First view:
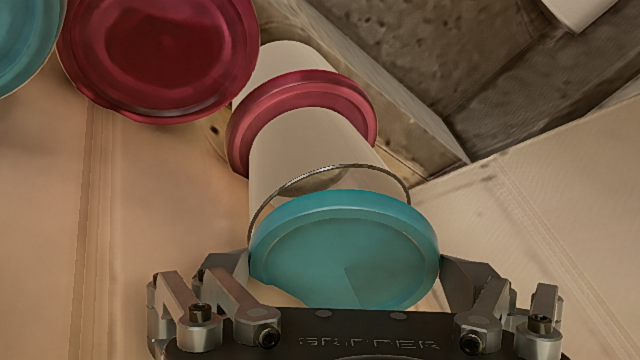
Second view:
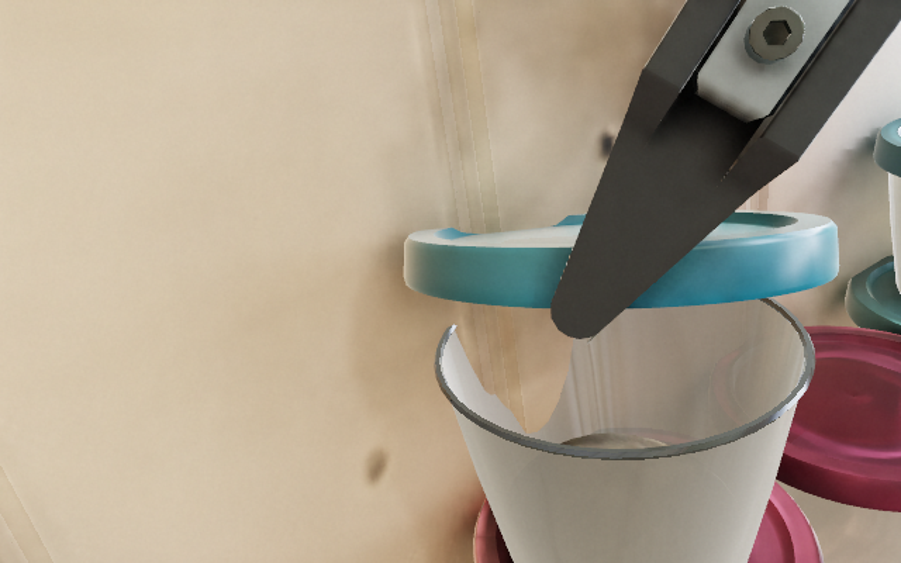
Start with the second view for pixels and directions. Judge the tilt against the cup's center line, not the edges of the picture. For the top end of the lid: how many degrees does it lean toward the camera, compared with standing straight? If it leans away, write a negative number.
-16°
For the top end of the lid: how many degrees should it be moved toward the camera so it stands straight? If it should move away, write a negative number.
+16°
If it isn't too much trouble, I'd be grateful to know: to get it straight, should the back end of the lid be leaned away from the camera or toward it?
Toward
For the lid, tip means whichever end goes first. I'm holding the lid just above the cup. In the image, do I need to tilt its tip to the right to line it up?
Yes
